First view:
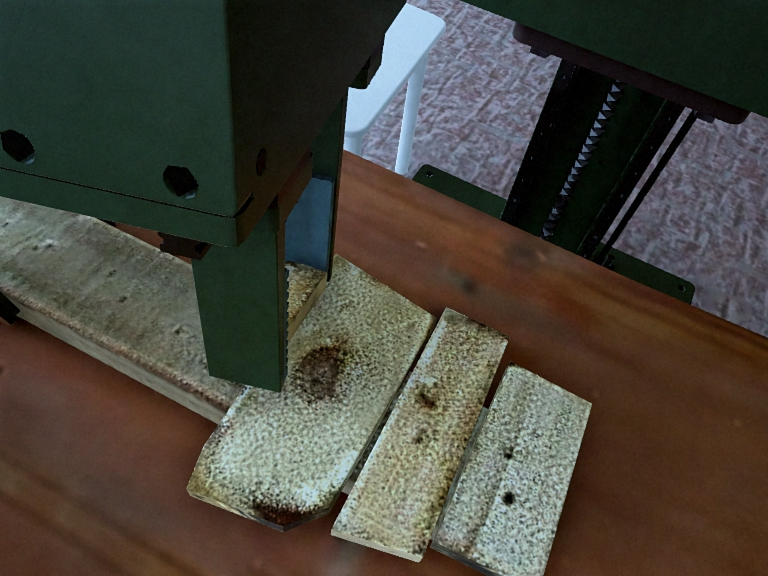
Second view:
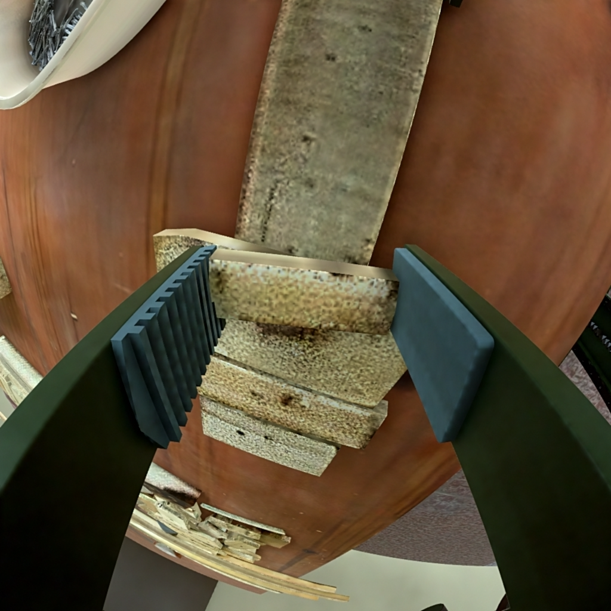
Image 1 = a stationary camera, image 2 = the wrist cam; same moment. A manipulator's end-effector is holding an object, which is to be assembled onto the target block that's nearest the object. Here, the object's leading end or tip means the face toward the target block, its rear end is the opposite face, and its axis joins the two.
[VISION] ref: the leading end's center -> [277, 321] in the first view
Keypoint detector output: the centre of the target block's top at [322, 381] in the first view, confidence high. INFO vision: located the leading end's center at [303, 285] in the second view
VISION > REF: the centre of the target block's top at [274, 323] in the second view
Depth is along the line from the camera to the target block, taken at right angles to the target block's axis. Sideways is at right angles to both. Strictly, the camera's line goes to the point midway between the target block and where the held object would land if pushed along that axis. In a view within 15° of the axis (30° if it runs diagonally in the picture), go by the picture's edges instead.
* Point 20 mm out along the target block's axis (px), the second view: [252, 358]
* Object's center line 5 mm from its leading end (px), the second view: [304, 293]
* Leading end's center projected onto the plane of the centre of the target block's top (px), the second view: [312, 271]
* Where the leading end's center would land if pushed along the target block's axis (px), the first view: [278, 336]

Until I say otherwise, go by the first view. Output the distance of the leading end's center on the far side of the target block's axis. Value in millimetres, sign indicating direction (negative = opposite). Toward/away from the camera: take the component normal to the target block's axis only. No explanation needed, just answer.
19.9

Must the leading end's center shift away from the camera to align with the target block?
No

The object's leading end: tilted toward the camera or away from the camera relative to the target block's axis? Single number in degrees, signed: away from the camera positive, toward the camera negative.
-14

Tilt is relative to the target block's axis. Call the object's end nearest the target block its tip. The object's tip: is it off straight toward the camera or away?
Toward, by 14°.

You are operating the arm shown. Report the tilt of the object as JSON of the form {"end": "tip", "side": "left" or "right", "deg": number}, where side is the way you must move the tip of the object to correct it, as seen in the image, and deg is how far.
{"end": "tip", "side": "right", "deg": 4}

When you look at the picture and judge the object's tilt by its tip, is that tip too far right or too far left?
The tip is too far left.

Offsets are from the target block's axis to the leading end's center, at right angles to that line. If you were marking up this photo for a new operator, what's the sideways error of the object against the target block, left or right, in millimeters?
Left, 14.9 mm

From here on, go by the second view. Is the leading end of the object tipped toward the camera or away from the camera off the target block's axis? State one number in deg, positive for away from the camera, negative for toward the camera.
8

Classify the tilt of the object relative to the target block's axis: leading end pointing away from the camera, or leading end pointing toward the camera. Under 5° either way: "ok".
Away
